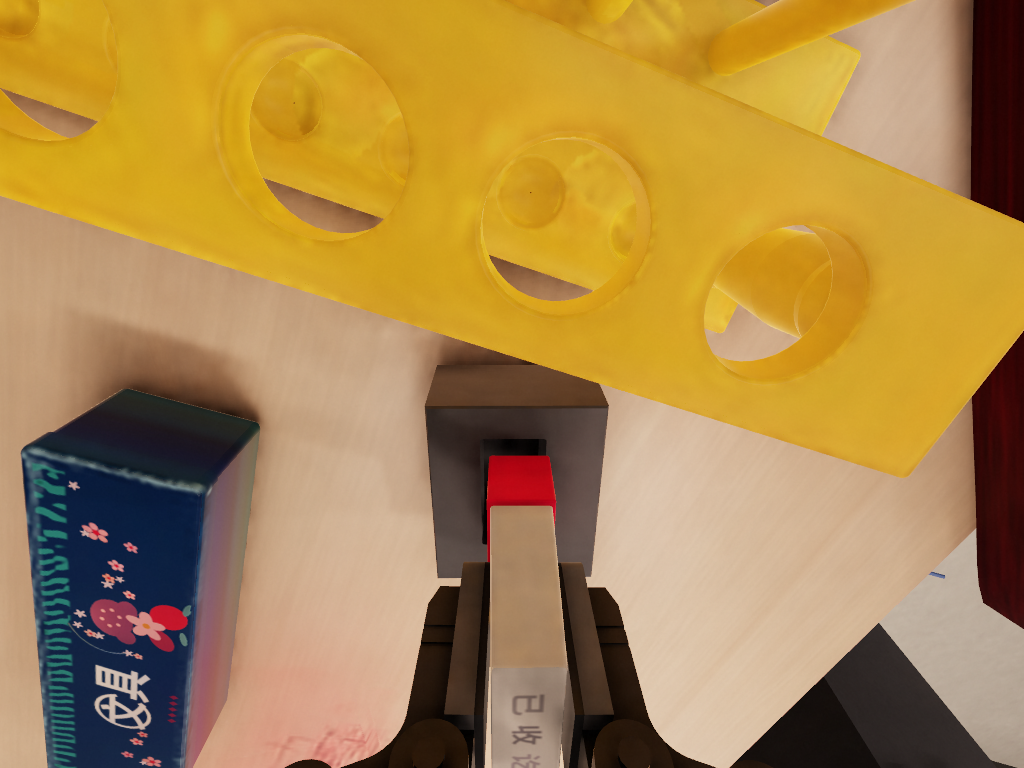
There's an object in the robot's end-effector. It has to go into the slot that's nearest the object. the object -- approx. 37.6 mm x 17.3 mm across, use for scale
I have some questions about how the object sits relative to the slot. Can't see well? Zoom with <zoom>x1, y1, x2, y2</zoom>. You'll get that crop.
<zoom>340, 218, 890, 768</zoom>
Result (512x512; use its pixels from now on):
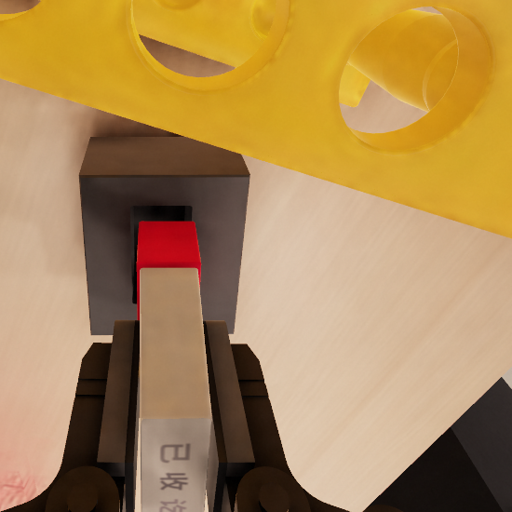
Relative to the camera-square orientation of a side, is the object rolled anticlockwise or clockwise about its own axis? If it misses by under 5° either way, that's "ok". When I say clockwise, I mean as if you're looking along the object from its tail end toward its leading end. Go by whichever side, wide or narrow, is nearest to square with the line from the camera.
ok
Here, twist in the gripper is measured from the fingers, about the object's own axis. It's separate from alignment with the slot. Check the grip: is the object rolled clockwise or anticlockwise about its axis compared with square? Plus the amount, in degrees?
0.6° anticlockwise
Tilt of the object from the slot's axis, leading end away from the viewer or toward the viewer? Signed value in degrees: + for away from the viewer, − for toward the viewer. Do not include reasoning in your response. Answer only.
1.4
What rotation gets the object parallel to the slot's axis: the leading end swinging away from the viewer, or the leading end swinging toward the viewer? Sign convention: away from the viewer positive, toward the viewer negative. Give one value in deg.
-1.4
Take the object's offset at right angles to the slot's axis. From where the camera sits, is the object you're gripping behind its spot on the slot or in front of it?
Behind
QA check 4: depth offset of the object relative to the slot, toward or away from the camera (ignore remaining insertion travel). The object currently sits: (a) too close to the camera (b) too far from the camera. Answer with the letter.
b
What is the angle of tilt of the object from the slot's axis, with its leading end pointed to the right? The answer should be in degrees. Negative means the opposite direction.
0.4
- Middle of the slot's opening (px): (160, 257)
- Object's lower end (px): (166, 270)
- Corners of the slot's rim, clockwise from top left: (130, 205), (192, 205), (188, 303), (132, 304)
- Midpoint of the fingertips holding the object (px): (169, 368)
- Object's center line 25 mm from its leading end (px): (168, 327)
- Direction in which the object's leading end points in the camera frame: [-0.01, -0.40, 0.92]
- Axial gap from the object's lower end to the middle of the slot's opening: 3.7 mm
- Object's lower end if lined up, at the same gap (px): (161, 264)
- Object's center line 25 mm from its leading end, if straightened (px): (169, 329)
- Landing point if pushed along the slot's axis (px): (165, 262)
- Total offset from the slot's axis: 2.7 mm
